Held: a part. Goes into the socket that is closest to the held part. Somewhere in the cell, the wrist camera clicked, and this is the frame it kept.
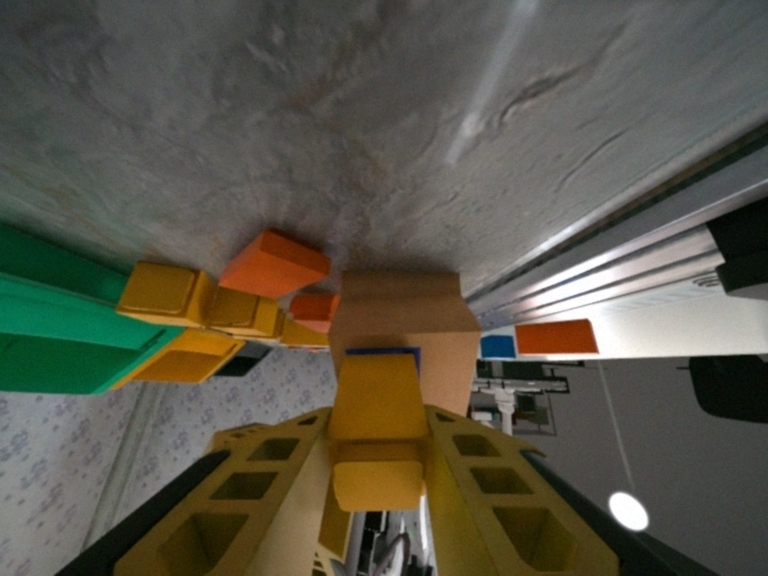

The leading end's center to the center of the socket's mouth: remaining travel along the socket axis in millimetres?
4 mm

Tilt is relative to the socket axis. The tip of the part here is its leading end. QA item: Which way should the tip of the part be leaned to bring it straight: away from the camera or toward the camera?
The tip should be leaned 5° toward the camera.

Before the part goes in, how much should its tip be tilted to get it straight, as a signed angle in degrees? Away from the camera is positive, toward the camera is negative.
-5°

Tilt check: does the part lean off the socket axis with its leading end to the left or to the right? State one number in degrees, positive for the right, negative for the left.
-1

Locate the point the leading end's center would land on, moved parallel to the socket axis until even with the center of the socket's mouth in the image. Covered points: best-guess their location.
x=379, y=374

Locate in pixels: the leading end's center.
x=379, y=380

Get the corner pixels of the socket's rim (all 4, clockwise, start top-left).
x=347, y=351, x=417, y=349, x=416, y=395, x=355, y=397

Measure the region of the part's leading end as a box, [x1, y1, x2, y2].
[344, 353, 413, 405]

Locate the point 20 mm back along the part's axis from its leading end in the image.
x=379, y=418

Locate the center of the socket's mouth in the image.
x=384, y=374

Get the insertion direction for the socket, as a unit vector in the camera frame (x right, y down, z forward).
[0.01, -0.46, 0.89]

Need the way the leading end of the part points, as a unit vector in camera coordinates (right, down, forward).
[-0.01, -0.38, 0.92]

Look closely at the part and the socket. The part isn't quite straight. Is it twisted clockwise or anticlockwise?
clockwise

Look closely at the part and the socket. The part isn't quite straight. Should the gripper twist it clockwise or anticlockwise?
anticlockwise

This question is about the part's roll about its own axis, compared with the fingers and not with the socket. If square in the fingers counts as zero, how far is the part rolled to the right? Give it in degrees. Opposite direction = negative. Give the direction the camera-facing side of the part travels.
-1
